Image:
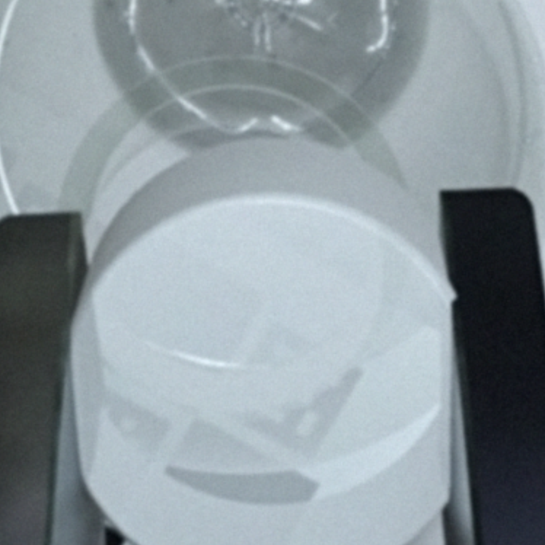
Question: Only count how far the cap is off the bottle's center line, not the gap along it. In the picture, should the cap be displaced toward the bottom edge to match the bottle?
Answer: No
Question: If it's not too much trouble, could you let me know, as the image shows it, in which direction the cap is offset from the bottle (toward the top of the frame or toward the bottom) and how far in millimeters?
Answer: Toward the bottom of the frame, 0.6 mm
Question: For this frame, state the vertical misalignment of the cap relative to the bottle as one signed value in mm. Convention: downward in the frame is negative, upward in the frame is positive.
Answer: -0.6 mm
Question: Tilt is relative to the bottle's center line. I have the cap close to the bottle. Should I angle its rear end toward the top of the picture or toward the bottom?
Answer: Top
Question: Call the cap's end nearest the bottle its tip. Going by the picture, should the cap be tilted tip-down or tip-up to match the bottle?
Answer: tip-down
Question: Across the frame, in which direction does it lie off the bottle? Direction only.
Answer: right
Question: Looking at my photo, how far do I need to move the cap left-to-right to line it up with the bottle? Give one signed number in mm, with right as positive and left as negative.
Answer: -3.5 mm
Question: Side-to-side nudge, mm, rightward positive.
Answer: -3.5 mm
